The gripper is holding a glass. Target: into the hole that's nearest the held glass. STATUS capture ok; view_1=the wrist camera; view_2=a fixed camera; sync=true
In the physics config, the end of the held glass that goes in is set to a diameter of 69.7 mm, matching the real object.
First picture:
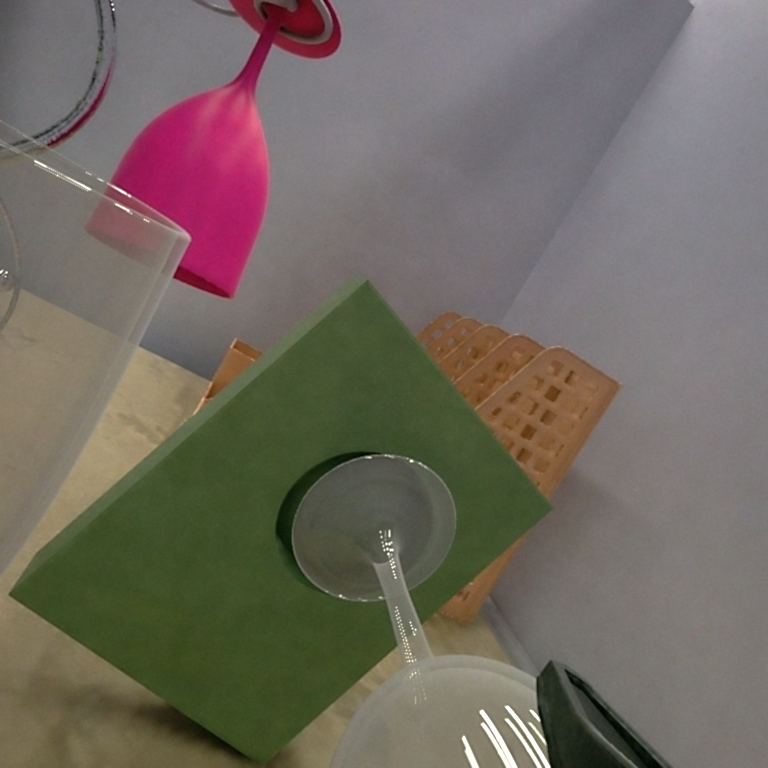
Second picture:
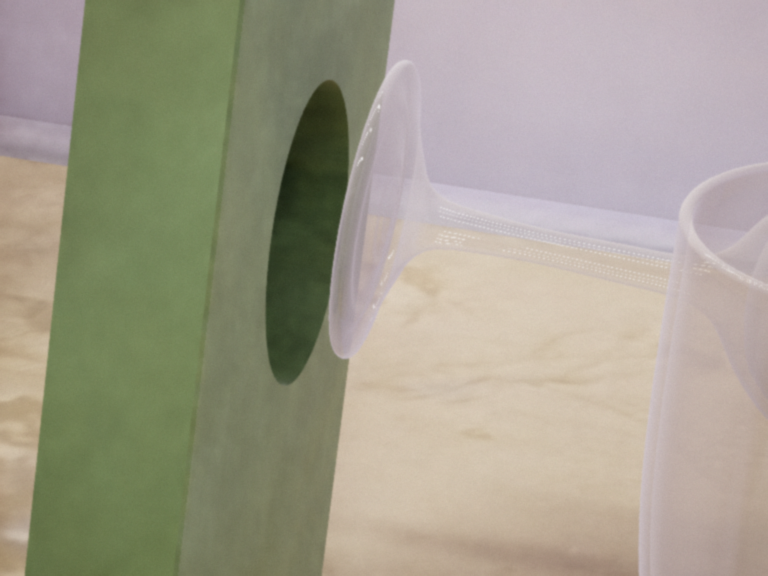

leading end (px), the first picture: (375, 528)
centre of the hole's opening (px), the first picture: (356, 526)
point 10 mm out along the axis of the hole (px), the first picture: (361, 538)
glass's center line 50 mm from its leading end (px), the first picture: (402, 611)
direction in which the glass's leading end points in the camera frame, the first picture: [-0.19, -0.31, 0.93]
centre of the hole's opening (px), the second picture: (309, 233)
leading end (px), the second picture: (370, 208)
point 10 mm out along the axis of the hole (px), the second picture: (351, 239)
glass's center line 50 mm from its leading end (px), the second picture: (583, 255)
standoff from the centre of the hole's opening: 0.0136 m
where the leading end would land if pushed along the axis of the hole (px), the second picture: (312, 200)
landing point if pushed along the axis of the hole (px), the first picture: (368, 513)
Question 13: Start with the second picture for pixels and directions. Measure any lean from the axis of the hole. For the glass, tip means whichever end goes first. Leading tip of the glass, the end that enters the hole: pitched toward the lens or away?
Toward the lens
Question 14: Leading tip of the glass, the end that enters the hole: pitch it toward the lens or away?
Away
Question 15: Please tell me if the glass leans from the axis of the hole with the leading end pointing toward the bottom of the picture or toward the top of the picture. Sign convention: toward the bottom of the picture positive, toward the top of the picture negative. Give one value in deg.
-4
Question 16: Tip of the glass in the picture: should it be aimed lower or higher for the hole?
lower
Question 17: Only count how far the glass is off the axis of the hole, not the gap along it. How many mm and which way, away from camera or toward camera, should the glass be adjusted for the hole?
1.8 mm away from the camera.
